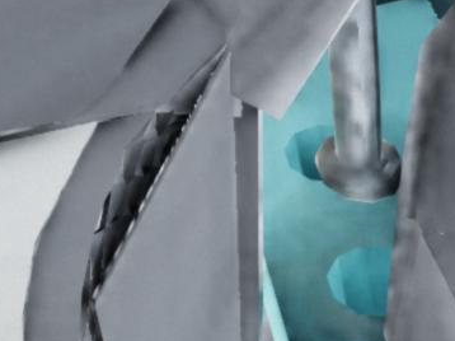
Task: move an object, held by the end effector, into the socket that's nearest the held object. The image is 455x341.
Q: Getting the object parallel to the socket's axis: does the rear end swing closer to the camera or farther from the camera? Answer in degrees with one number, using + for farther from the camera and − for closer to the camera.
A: 2
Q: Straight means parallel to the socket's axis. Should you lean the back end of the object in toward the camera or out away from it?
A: away
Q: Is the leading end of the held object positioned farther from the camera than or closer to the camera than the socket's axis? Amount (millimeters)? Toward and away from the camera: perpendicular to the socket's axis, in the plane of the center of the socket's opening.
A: Closer, 0.1 mm
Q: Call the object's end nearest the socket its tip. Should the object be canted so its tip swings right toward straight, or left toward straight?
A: Right
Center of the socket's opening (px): (376, 280)
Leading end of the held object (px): (360, 173)
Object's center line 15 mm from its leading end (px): (352, 35)
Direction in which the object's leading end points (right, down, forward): [0.01, 0.75, 0.66]
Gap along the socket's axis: 13.6 mm
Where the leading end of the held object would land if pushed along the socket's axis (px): (376, 281)
